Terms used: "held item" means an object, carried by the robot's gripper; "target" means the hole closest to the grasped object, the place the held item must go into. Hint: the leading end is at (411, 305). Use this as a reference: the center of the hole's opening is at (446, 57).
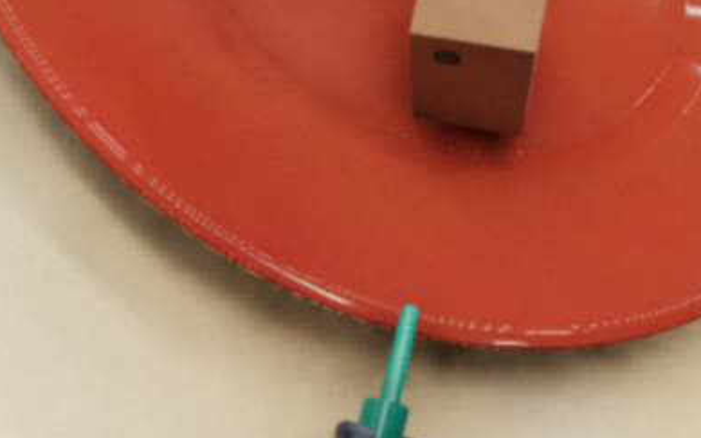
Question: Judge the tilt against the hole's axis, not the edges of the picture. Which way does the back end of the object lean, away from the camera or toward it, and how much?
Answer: Away from the camera, 2 degrees.

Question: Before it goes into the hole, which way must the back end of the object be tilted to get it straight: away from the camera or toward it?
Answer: The back end must be tilted 2° toward the camera.

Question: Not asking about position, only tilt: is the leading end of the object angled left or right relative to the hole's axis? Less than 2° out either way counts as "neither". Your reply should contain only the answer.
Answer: neither

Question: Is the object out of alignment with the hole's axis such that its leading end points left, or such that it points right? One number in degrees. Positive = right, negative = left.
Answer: 1

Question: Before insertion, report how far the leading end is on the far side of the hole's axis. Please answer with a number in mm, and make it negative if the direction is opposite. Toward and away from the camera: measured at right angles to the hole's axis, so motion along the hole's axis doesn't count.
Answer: -6

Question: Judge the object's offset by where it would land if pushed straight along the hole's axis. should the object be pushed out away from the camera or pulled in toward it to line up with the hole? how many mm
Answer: pushed out away from the camera, 6 mm

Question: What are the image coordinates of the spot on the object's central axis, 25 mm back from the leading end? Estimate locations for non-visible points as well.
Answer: (385, 421)

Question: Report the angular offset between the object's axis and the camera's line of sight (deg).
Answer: 71°

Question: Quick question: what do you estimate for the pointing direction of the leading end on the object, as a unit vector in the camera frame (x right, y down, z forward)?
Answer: [0.21, -0.94, 0.26]

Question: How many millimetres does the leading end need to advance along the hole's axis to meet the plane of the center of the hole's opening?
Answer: 64 mm

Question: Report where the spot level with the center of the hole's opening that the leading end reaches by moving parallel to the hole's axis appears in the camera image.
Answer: (465, 45)
